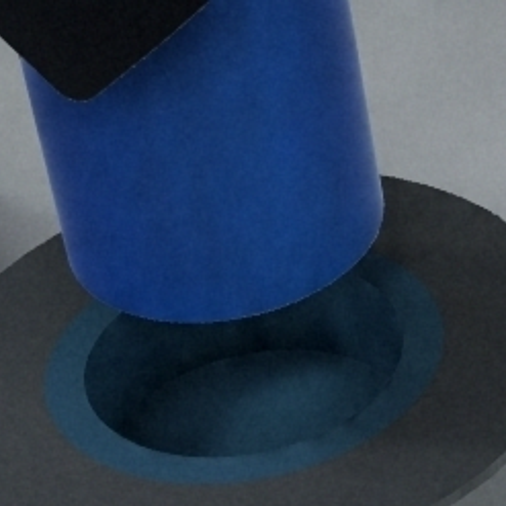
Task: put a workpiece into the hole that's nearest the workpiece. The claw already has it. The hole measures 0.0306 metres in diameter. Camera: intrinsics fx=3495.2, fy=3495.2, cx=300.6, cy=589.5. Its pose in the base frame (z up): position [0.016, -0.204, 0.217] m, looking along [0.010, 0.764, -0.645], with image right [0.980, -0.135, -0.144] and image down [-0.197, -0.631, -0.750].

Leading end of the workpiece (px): (225, 229)
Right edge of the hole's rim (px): (401, 324)
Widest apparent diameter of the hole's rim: 323 px
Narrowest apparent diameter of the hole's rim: 190 px
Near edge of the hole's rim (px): (261, 453)
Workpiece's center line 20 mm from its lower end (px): (190, 45)
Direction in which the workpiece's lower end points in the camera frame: [0.15, 0.76, 0.64]
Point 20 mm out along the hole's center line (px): (209, 180)
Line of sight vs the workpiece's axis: 56°
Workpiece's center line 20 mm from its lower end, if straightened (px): (190, 46)
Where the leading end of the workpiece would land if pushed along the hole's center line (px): (246, 336)
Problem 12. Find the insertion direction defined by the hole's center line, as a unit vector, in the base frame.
[0.00, 0.00, -1.00]
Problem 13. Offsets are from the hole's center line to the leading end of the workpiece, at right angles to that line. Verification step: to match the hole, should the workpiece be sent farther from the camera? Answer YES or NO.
NO
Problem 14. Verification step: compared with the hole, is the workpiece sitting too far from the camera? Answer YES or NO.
YES
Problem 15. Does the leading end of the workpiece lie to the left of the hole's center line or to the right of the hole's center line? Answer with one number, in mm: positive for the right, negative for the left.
0.7
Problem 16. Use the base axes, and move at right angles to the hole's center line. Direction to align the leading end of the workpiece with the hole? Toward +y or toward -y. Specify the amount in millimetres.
-y, 3.0 mm
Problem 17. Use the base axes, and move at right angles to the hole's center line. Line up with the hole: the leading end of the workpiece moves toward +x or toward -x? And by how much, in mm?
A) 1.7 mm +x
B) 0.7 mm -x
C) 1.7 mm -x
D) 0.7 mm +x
B
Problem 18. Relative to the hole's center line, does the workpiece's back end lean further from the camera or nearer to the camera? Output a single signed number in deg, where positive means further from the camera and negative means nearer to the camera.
0
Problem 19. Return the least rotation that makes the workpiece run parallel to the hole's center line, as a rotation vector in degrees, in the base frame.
[0, 0, 0]
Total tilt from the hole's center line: 0°
